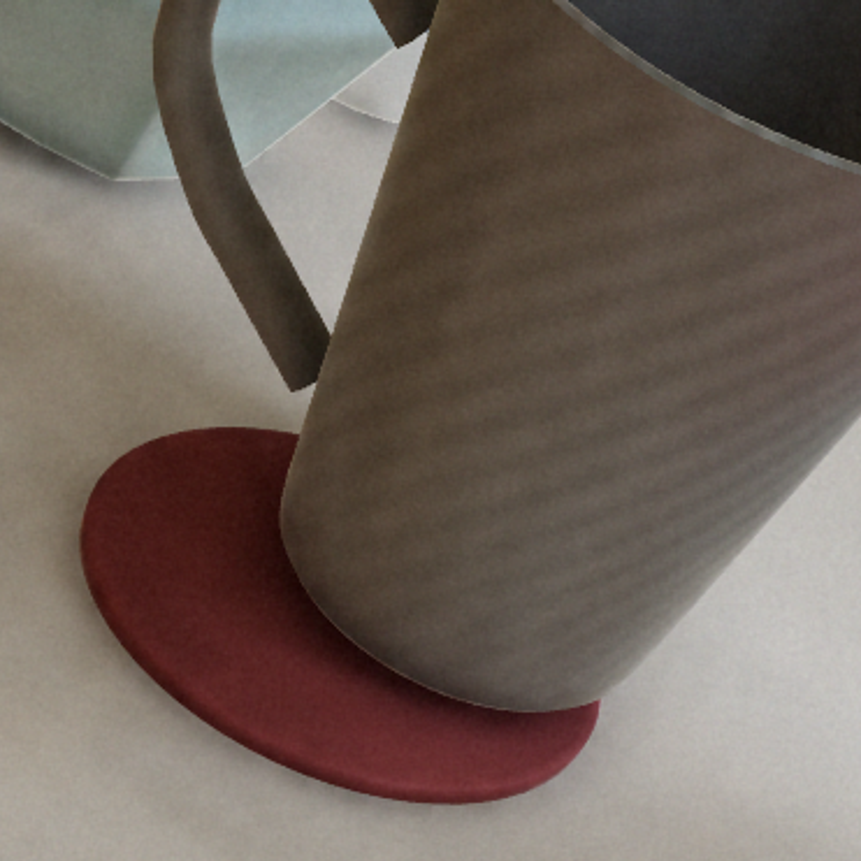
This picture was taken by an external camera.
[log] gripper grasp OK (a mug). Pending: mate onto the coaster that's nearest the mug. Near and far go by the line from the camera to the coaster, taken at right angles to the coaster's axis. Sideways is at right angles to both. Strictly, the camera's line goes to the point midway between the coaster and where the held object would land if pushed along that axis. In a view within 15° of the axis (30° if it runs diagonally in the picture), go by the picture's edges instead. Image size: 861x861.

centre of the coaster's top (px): (348, 594)
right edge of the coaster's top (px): (600, 720)
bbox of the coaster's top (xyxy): [85, 425, 604, 790]
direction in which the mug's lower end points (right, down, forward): [-0.30, 0.64, 0.71]
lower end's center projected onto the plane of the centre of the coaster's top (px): (448, 596)
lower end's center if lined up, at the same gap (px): (358, 576)
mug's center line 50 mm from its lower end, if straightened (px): (594, 320)
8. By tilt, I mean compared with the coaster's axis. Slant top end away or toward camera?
away
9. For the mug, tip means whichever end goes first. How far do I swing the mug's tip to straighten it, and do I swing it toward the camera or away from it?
3.1°, toward the camera
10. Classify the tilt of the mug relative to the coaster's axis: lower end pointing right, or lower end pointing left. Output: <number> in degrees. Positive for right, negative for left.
-0.9
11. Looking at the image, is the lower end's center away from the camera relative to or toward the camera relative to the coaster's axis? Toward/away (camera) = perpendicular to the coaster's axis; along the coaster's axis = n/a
away
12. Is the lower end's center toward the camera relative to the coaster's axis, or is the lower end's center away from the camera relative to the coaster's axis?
away
